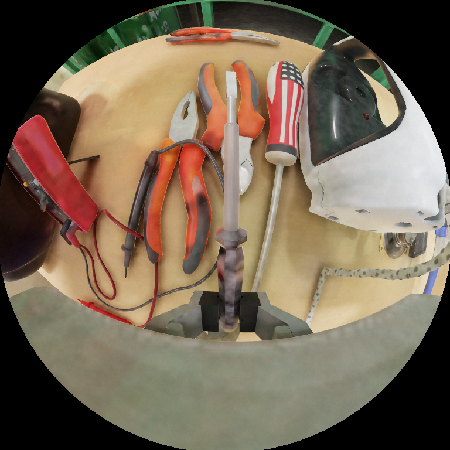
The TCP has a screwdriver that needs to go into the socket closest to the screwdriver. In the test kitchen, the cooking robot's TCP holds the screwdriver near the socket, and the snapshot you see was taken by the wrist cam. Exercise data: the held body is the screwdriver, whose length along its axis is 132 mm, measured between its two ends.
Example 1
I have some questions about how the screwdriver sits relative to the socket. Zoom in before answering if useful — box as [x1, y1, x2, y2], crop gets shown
[180, 290, 280, 390]
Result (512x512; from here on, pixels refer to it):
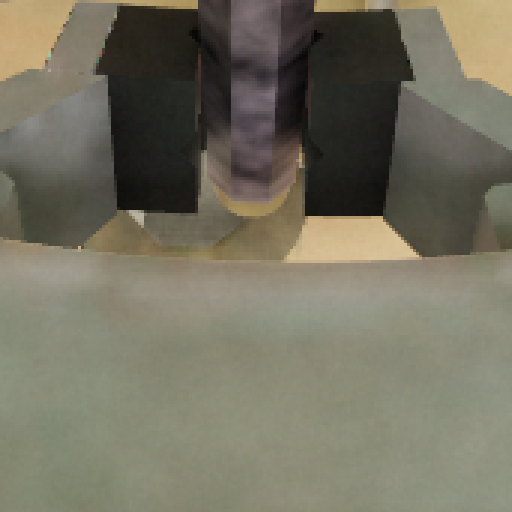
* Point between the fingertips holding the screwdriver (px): (256, 55)
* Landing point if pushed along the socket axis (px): (251, 200)

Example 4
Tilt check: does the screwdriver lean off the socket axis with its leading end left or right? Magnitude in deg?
1 deg left
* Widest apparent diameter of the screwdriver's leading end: 75 px
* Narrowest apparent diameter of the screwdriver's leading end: 62 px
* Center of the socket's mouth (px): (188, 194)

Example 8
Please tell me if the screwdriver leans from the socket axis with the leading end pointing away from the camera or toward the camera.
Toward

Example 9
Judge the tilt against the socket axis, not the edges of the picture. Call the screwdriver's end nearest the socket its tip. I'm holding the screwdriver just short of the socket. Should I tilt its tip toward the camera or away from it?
Away from the camera.
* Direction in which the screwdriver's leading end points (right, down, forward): [0.01, 0.90, 0.43]
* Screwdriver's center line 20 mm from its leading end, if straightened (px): (253, 118)
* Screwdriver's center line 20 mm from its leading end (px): (254, 110)
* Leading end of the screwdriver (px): (252, 187)
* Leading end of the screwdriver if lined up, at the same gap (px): (186, 181)

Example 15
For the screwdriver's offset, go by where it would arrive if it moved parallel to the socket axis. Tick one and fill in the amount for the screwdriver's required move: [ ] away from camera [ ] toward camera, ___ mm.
Away from camera, 1 mm

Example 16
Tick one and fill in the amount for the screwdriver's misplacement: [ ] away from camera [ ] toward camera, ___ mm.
Toward camera, 1 mm
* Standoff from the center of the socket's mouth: 5 mm
